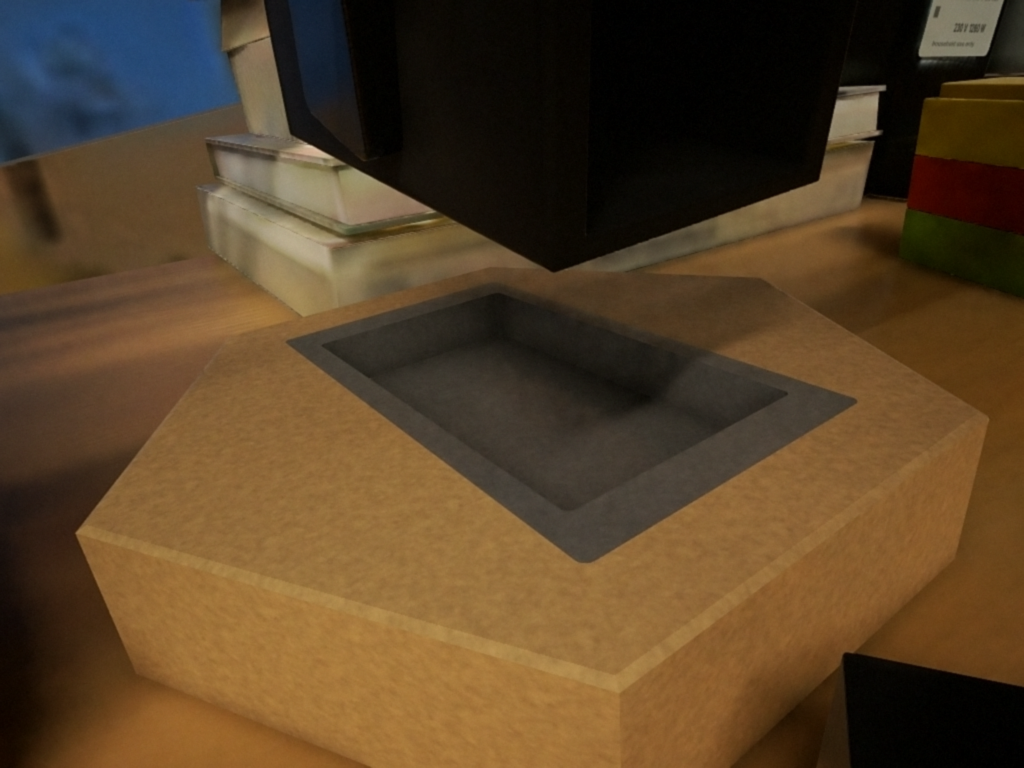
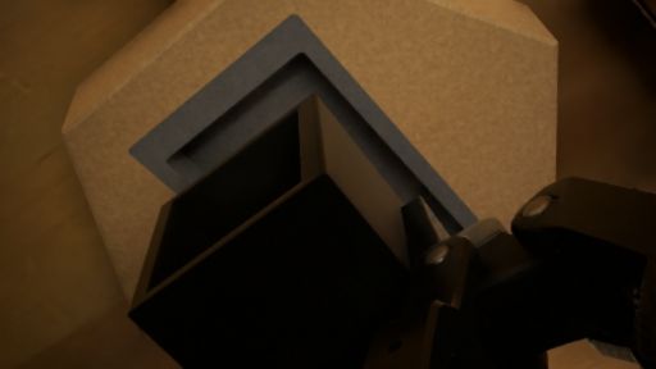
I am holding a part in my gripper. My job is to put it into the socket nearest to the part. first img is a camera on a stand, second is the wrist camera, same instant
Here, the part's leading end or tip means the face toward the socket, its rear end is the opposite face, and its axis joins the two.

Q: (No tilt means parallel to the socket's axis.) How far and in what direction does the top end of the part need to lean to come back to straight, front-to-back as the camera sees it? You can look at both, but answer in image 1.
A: 9° away from the camera
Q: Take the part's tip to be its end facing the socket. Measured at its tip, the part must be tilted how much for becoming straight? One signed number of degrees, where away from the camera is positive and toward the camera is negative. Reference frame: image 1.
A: -9°
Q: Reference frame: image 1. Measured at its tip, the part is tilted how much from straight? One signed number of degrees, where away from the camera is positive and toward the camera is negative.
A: +9°
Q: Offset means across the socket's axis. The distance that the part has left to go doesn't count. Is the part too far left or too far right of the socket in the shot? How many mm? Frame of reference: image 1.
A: Right, 1 mm
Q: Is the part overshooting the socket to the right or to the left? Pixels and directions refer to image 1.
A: right
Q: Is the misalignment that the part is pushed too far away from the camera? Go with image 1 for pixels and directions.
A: No
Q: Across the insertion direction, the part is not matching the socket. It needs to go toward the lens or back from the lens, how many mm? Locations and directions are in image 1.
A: Back from the lens, 8 mm.
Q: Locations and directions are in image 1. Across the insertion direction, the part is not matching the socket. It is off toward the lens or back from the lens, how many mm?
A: Toward the lens, 8 mm.
